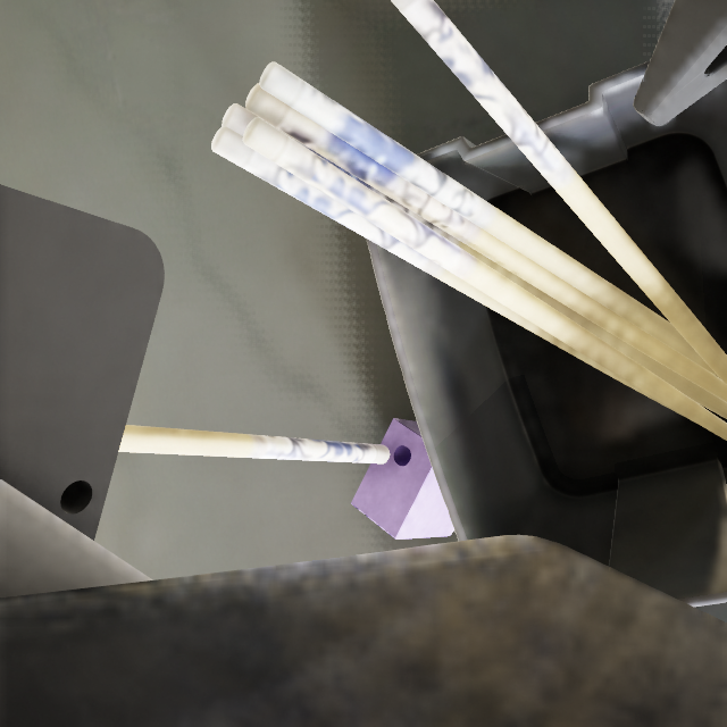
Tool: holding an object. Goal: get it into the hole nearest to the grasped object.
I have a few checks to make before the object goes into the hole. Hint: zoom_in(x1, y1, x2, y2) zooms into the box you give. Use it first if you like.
zoom_in(340, 400, 460, 520)
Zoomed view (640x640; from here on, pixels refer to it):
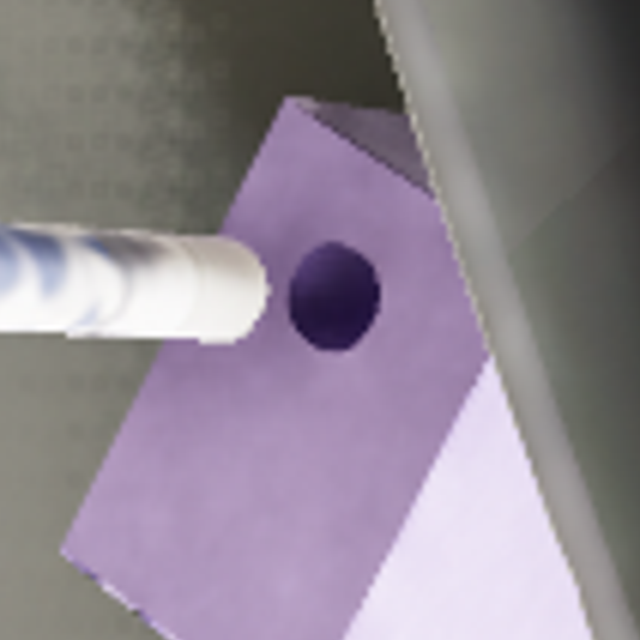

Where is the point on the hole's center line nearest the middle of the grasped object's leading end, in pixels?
[315, 295]

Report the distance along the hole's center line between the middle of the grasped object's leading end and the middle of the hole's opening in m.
0.0024 m

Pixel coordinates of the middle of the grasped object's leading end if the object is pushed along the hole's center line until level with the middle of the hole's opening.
[250, 291]

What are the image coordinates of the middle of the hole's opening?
[333, 297]

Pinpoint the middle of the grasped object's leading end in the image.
[232, 289]

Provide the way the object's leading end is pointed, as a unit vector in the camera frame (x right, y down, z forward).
[0.59, 0.13, 0.80]

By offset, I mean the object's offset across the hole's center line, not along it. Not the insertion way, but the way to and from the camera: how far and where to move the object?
7.4 mm closer to the camera

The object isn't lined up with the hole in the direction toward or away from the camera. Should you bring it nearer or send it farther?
Nearer

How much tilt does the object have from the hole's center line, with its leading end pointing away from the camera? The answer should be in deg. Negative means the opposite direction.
-1

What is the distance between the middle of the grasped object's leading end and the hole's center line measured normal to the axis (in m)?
0.0074 m
